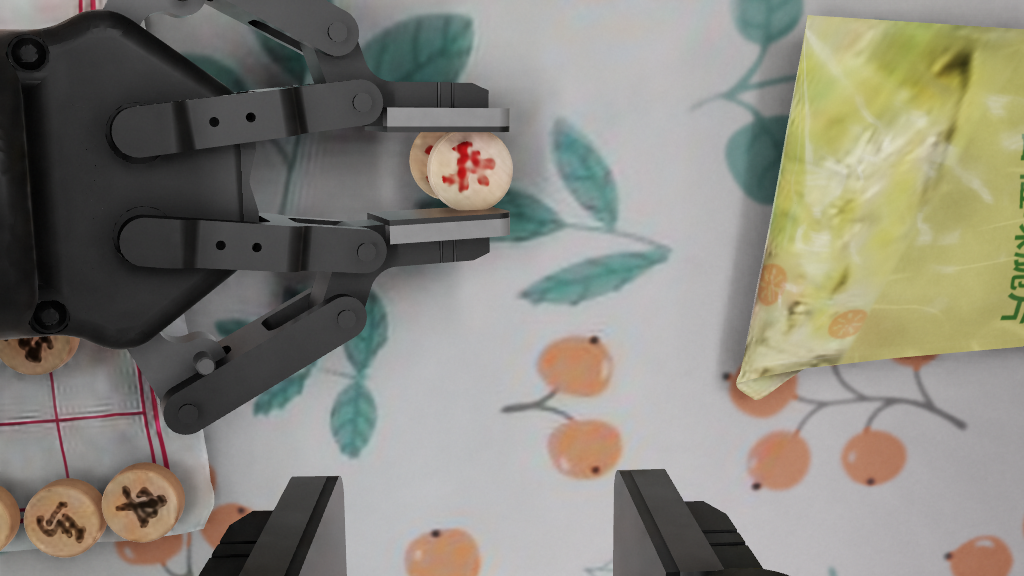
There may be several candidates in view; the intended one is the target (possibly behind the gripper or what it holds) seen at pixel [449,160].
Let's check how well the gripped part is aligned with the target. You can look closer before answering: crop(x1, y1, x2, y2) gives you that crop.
crop(350, 100, 580, 330)
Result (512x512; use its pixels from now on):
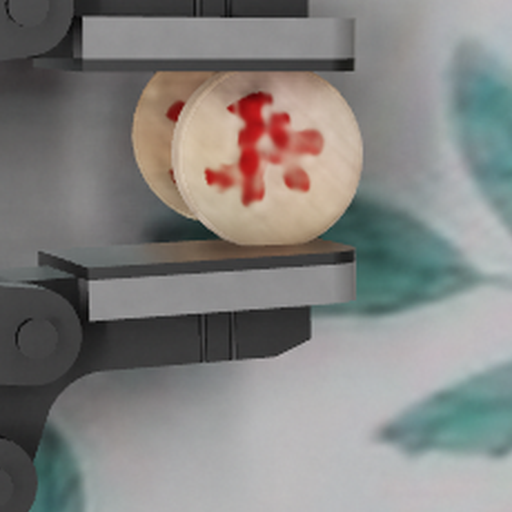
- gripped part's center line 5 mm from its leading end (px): [267, 155]
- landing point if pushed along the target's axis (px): [261, 148]

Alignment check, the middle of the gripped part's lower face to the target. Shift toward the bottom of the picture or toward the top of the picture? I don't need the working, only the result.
up

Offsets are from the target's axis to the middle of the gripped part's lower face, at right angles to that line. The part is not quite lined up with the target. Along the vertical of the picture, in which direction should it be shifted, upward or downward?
Upward

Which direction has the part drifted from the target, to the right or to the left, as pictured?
It has drifted to the right.

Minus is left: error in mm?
5.6 mm
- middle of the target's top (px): [221, 135]
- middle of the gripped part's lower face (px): [261, 152]

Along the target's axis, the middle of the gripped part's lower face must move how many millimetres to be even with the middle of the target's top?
Unclear from nearly end-on: roughly 0 to 27 mm. A side view would help.
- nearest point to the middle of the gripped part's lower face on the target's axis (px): [219, 139]
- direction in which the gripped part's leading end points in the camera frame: [-0.19, -0.17, 0.97]

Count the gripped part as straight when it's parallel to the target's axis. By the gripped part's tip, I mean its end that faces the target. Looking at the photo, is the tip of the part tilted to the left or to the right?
To the left.

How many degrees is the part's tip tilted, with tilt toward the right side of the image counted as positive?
-9°
